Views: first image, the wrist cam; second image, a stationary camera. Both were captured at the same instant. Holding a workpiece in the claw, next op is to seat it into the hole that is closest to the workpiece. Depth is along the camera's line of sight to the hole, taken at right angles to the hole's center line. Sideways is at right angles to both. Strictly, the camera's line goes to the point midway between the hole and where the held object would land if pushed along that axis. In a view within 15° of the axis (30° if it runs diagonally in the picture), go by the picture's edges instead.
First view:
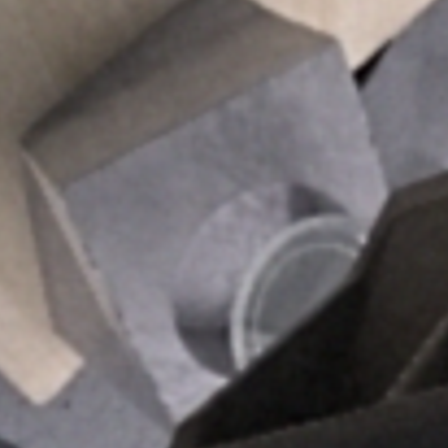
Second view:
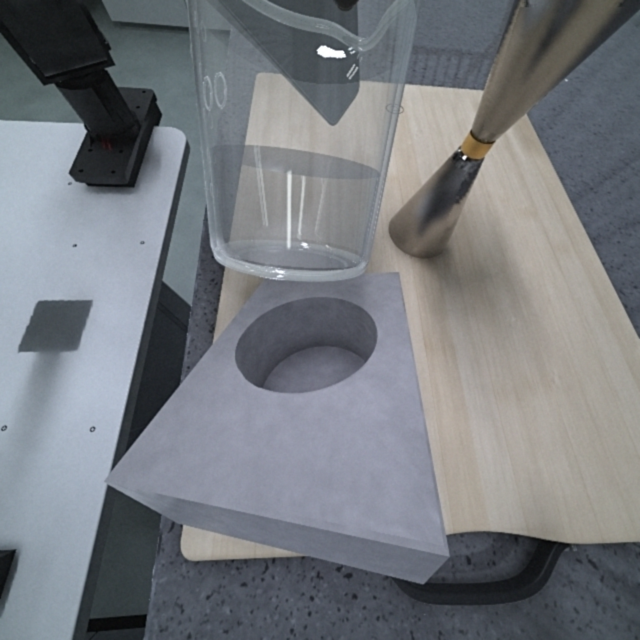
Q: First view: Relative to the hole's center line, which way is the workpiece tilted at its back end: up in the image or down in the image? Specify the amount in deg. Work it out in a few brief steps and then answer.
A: Leading end at (319, 320)
10 mm back along its center line: (348, 328)
If it were straight, that would be at (343, 343)
The difference has a component of 14.2 px up in the image
At about 5.25 px/mm, that's 14.2 / 5.25 = 2.7 mm
Its back end leans asin(2.7 / 10) = 16° that way, so its leading end points down in the image
So: up, 16°
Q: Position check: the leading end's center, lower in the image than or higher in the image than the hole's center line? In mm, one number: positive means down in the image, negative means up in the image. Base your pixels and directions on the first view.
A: -1.2
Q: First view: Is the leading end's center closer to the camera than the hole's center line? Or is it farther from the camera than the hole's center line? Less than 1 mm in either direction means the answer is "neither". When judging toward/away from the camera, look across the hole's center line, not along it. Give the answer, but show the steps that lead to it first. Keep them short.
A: The first view: leading end at (319, 320), hole at (272, 286)
The second view: leading end at (293, 262), hole at (305, 333)
Let g be the gap along the axis, d the offset away from the first view's camera, and s the offset downward in the first view
s ≈ -1.2 mm
In the first view it looks 11.4 mm out along the axis: 0.59 g + 0.81 d = 11.4
In the second view it looks 20.9 mm out along the axis: 0.78 g - 0.62 d + 0.01 s = 20.9
Solving: g = 24.1 mm, d = -3.5 mm
So: closer
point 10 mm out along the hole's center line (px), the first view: (292, 305)
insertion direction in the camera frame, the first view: [-0.52, -0.33, 0.79]
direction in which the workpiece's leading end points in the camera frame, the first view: [-0.61, -0.04, 0.79]
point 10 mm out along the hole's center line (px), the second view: (299, 309)
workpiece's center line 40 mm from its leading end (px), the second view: (303, 73)
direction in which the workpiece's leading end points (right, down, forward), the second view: [-0.11, 0.89, 0.44]
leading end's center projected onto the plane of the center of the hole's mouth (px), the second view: (307, 327)
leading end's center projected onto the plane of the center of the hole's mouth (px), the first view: (266, 273)
